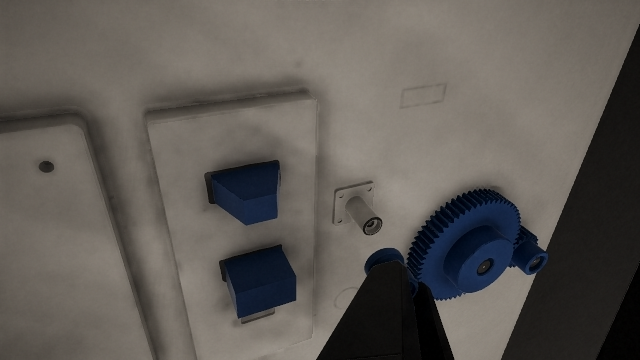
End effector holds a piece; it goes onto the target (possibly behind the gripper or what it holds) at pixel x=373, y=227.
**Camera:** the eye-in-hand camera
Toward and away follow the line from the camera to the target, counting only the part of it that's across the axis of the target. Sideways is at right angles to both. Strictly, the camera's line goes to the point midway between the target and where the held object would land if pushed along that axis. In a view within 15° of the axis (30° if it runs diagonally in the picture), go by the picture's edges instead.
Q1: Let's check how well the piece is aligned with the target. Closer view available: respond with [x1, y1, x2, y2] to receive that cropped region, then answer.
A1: [320, 200, 420, 300]
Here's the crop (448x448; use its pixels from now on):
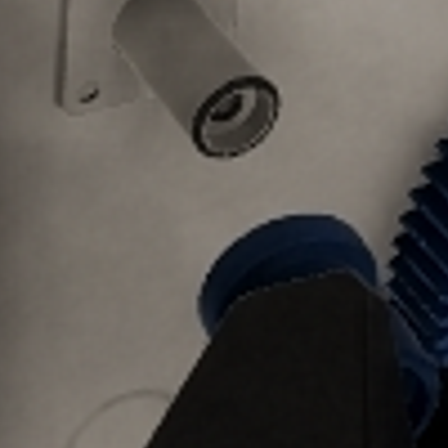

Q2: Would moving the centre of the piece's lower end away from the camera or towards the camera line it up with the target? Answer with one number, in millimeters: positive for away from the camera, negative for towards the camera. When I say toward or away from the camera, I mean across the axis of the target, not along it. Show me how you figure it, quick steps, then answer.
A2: Leading end at [280, 279], target at [239, 121]
Gap along the axis ≈ 13.7 mm
Pushed straight on, it lands at [196, 174]
Its miss has a component of 14.0 px away from the camera
Scale that way ≈ 7.81 px/mm
Offset = 14.0 / 7.81 = 1.8 mm
So: -1.8

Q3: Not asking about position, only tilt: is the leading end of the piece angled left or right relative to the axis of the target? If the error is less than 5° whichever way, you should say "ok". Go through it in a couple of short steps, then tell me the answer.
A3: Leading end at [280, 279]
10 mm back along its center line: [332, 370]
If it were straight, that would be at [349, 365]
The difference has a component of 16.2 px left
At about 13.36 px/mm, that's 16.2 / 13.36 = 1.2 mm
Its back end leans asin(1.2 / 10) = 7° that way, so its leading end points right
So: right

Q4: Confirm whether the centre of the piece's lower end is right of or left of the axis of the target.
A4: left

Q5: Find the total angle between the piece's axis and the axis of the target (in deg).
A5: 8°

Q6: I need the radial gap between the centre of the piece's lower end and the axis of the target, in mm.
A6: 5.9 mm
